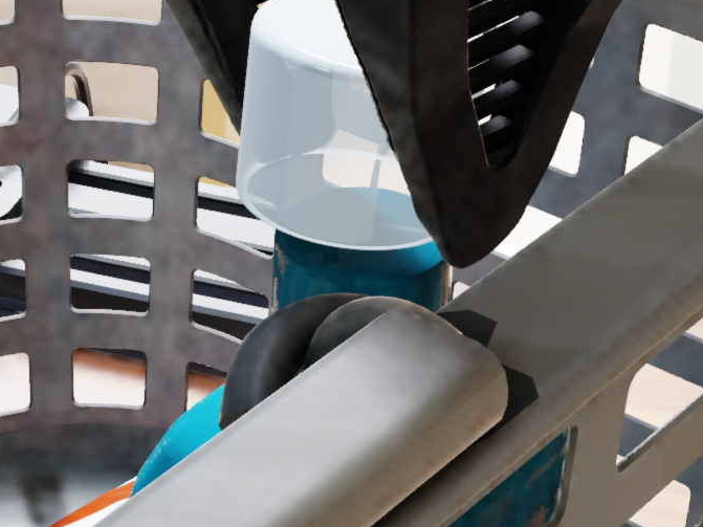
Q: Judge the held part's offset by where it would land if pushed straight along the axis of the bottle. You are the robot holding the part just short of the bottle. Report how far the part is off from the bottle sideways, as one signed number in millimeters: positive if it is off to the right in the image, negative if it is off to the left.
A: -2 mm
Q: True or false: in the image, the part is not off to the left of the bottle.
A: False
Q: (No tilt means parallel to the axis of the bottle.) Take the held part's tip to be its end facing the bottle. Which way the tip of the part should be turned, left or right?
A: It should be turned to the right.
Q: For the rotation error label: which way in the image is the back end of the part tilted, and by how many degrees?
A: Right, 4.9°
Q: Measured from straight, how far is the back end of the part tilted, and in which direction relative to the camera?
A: 5.1°, away from the camera
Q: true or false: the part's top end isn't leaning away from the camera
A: false
